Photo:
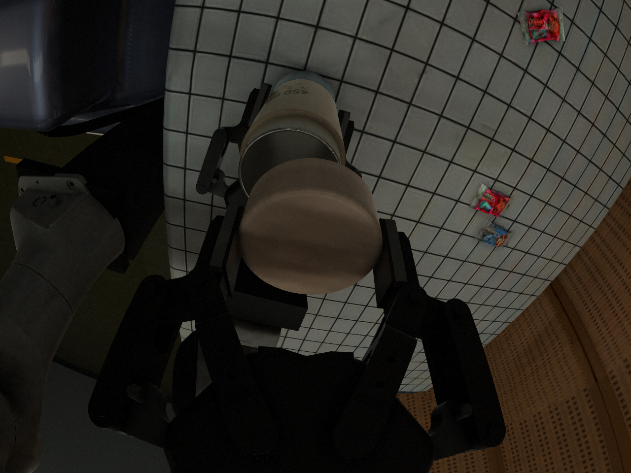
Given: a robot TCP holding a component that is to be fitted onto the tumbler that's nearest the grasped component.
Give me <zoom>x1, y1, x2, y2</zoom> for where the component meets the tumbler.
<zoom>180, 50, 440, 310</zoom>
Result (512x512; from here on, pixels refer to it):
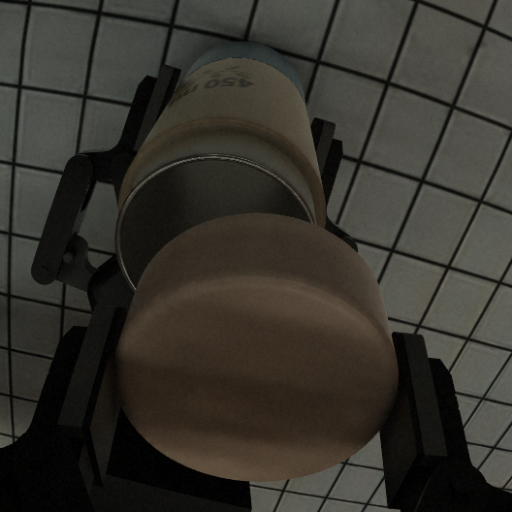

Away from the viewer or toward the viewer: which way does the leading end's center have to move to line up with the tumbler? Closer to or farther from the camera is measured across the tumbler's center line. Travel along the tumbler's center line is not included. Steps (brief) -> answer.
Leading end at (258, 325), tumbler at (215, 251)
Gap along the axis ≈ 21.6 mm
Pushed straight on, it lands at (259, 280)
Its miss has a component of 25.1 px away from the viewer
Scale that way ≈ 3.1 px/mm
Offset = 25.1 / 3.1 = 8.1 mm
=> Toward

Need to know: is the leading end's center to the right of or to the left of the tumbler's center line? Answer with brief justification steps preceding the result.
Leading end at (258, 325), tumbler at (215, 251)
Gap along the axis ≈ 21.6 mm
Pushed straight on, it lands at (259, 280)
Its miss has a component of 47.2 px to the right
Scale that way ≈ 3.62 px/mm
Offset = 47.2 / 3.62 = 13.0 mm
=> Right

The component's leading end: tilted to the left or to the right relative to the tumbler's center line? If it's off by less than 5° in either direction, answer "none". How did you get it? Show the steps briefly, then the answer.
Leading end at (258, 325)
20 mm back along its center line: (255, 379)
If it were straight, that would be at (256, 378)
The difference has a component of 0.9 px to the left
At about 4.43 px/mm, that's 0.9 / 4.43 = 0.2 mm
Its back end leans asin(0.2 / 20) = 1° that way, so its leading end points to the right
=> none

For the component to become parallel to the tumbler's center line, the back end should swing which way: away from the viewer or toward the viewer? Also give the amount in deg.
2° toward

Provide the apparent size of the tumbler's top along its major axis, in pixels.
206

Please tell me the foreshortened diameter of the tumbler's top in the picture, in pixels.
179

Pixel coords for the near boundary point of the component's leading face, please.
(272, 212)

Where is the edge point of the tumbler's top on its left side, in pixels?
(113, 243)

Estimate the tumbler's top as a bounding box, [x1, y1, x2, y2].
[113, 152, 319, 333]

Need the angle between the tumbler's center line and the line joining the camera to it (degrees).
29

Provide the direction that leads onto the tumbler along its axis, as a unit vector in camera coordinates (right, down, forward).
[0.01, -0.65, 0.76]

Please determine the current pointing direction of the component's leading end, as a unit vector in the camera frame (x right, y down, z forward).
[0.02, -0.66, 0.75]
